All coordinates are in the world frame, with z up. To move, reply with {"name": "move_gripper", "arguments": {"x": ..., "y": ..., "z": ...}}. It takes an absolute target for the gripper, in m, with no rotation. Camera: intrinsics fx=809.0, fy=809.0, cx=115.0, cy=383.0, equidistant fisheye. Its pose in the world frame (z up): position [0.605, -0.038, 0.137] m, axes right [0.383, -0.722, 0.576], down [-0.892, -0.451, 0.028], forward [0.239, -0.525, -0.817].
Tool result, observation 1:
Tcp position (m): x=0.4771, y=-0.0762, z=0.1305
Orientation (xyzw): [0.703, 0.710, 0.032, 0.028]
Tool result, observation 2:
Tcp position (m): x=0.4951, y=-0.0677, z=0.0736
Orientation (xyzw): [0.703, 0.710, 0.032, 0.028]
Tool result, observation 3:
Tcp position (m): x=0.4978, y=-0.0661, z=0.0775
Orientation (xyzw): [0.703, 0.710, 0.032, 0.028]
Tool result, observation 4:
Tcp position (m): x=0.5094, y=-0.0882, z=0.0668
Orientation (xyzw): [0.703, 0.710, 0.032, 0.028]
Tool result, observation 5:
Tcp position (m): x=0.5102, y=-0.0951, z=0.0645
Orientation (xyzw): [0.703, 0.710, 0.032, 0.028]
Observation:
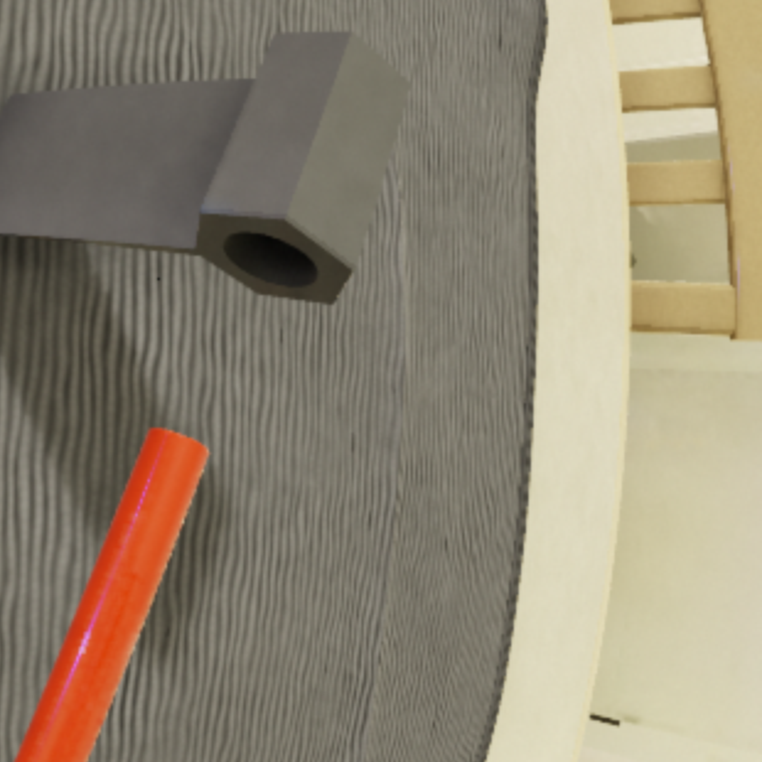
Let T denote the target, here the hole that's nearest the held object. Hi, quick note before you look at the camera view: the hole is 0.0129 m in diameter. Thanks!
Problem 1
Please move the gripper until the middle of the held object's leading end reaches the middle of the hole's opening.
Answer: {"name": "move_gripper", "arguments": {"x": 0.5371, "y": -0.0993, "z": 0.0630}}
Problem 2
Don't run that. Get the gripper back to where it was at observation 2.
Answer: {"name": "move_gripper", "arguments": {"x": 0.4951, "y": -0.0677, "z": 0.0736}}
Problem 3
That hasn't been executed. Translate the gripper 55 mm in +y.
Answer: {"name": "move_gripper", "arguments": {"x": 0.5102, "y": -0.0401, "z": 0.0645}}
